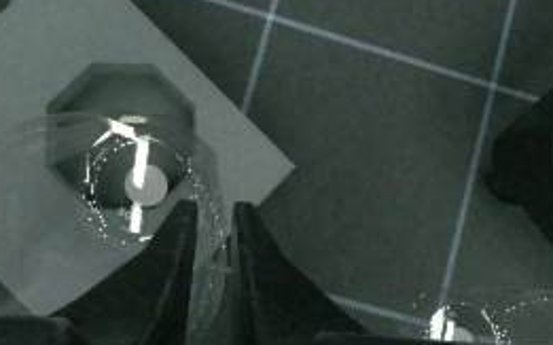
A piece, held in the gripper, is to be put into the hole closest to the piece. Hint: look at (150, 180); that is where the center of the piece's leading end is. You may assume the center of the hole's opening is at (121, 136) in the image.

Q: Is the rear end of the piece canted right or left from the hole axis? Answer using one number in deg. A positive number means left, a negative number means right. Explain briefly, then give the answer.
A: Bottom at (150, 180)
50 mm back along its center line: (107, 227)
If it were straight, that would be at (146, 177)
The difference has a component of 38.1 px left
At about 4.04 px/mm, that's 38.1 / 4.04 = 9.4 mm
Its rear end leans asin(9.4 / 50) = 11° that way, so its bottom points right
Answer: 11
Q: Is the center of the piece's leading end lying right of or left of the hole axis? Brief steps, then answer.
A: Bottom at (150, 180), hole at (121, 136)
Gap along the axis ≈ 12.0 mm
Pushed straight in, it lands at (151, 181)
Its miss has a component of 30.5 px right
Scale that way ≈ 2.92 px/mm
Offset = 30.5 / 2.92 = 10.4 mm
Answer: Right
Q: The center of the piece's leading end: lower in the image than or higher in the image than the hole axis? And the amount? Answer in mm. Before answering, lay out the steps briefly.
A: Bottom at (150, 180), hole at (121, 136)
Gap along the axis ≈ 12.0 mm
Pushed straight in, it lands at (151, 181)
Its miss has a component of 45.1 px down in the image
Scale that way ≈ 2.88 px/mm
Offset = 45.1 / 2.88 = 15.7 mm
Answer: 15.7 mm lower
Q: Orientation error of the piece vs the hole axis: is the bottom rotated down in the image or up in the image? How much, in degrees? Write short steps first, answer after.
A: Bottom at (150, 180)
50 mm back along its center line: (107, 227)
If it were straight, that would be at (146, 177)
The difference has a component of 50.3 px down in the image
At about 4.01 px/mm, that's 50.3 / 4.01 = 12.5 mm
Its rear end leans asin(12.5 / 50) = 14° that way, so its bottom points up in the image
Answer: 14 degrees up
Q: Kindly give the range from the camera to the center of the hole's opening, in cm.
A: 22.5 cm
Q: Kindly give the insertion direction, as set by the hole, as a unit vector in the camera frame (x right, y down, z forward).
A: [-0.12, 0.09, 0.99]
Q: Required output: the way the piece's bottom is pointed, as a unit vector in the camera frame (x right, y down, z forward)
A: [0.07, -0.16, 0.98]
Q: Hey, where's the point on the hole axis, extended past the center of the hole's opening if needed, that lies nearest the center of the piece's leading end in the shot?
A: (119, 132)
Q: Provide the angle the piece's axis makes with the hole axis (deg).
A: 18
